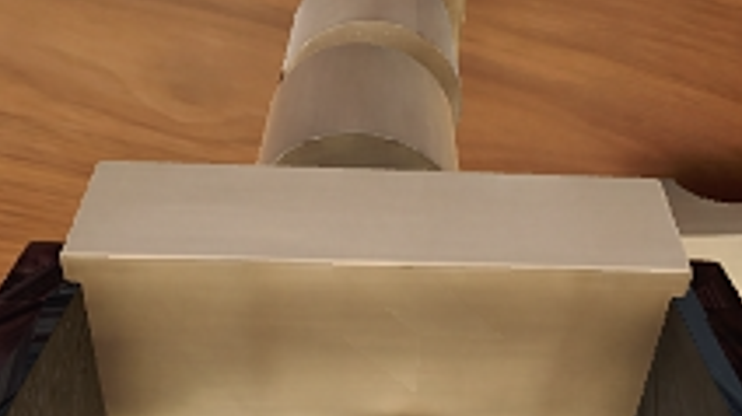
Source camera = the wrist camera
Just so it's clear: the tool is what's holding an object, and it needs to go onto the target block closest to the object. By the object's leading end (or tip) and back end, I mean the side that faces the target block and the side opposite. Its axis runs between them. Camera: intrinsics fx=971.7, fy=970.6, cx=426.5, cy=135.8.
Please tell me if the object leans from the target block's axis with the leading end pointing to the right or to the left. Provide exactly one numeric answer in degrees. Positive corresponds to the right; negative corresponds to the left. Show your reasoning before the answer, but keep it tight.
Leading end at (379, 263)
10 mm back along its center line: (378, 328)
If it were straight, that would be at (378, 318)
The difference has a component of 0.3 px to the right
At about 9.39 px/mm, that's 0.3 / 9.39 = 0.0 mm
Its back end leans asin(0.0 / 10) = 0° that way
Final answer: 0

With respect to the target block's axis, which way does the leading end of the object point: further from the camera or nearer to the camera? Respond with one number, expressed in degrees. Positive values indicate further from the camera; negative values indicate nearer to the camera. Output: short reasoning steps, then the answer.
Leading end at (379, 263)
10 mm back along its center line: (378, 328)
If it were straight, that would be at (378, 318)
The difference has a component of 10.9 px further from the camera
At about 7.42 px/mm, that's 10.9 / 7.42 = 1.5 mm
Its back end leans asin(1.5 / 10) = 9° that way, so its leading end points nearer to the camera
Final answer: -9

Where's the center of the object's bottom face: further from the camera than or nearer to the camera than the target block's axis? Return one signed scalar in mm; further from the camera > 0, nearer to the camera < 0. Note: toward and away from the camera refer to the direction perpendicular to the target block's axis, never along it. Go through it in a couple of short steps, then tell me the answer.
Leading end at (379, 263), target block at (357, 230)
Gap along the axis ≈ 13.2 mm
Pushed straight on, it lands at (379, 202)
Its miss has a component of 29.0 px nearer to the camera
Scale that way ≈ 6.57 px/mm
Offset = 29.0 / 6.57 = 4.4 mm
Final answer: -4.4

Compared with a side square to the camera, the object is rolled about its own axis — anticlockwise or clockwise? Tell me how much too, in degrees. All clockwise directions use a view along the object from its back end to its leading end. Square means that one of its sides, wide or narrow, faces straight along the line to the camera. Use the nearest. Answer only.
2° clockwise

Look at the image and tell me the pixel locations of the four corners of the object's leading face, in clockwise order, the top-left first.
(96, 156), (661, 175), (613, 351), (128, 341)

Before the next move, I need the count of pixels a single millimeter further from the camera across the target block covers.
6.5

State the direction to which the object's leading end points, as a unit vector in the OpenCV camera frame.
[-0.03, -0.60, 0.80]
